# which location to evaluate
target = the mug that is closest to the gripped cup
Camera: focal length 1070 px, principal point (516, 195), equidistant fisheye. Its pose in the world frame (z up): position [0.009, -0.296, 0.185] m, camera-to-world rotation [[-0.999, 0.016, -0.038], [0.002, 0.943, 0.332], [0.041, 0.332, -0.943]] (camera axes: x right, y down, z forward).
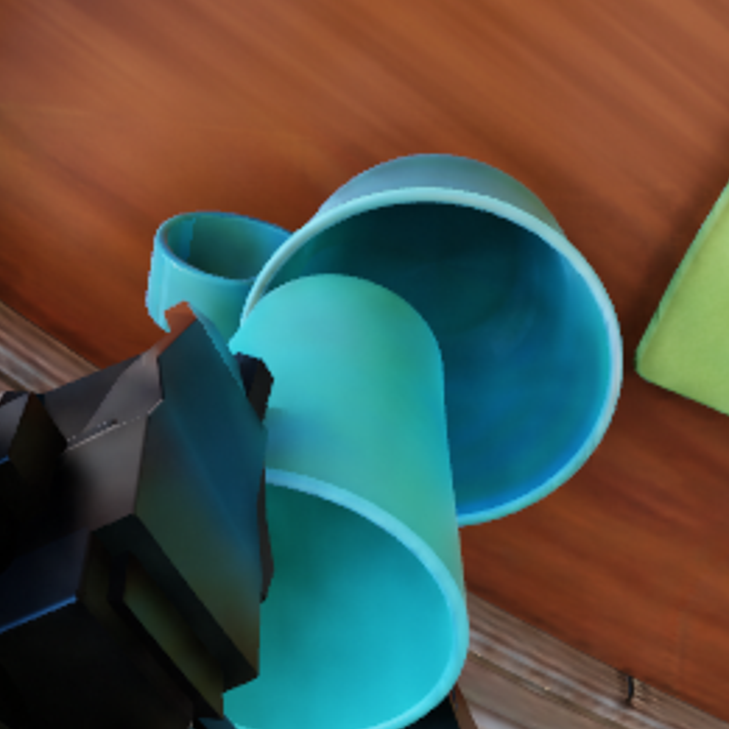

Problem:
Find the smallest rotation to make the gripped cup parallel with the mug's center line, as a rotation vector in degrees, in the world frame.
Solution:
[3, -3, 0]
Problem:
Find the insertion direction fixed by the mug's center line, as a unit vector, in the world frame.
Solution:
[0.00, 0.00, -1.00]
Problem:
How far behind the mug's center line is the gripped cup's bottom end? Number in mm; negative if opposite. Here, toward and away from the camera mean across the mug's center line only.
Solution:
-2
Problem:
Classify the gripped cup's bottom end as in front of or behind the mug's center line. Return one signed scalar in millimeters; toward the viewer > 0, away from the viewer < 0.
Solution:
2
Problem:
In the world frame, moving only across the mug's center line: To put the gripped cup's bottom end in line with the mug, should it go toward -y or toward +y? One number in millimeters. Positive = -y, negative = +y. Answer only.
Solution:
-4
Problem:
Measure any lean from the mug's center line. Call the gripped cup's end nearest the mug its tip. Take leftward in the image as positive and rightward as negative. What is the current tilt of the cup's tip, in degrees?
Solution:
-2°
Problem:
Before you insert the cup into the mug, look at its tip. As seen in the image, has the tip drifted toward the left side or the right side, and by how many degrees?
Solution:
The right side, 2 degrees
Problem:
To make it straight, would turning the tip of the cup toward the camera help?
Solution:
No
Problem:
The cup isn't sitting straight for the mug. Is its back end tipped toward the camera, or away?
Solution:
Away
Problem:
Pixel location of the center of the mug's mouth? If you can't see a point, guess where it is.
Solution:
(428, 375)
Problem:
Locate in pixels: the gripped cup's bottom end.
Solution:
(339, 363)
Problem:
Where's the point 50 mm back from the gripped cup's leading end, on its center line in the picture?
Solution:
(273, 606)
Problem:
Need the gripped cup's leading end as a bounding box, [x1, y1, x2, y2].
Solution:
[239, 271, 443, 447]
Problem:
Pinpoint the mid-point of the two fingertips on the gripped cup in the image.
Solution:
(256, 570)
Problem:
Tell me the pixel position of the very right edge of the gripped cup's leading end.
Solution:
(442, 381)
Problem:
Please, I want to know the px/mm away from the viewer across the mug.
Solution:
5.8
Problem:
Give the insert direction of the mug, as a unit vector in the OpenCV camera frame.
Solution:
[-0.04, -0.33, 0.94]
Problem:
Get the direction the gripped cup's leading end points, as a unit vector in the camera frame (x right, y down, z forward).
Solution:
[0.01, -0.38, 0.92]
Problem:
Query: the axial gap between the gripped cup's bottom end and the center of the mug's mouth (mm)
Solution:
4 mm
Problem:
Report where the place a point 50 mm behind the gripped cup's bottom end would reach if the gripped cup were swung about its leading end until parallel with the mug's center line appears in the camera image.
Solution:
(291, 588)
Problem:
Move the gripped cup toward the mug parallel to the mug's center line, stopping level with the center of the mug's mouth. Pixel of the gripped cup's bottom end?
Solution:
(342, 350)
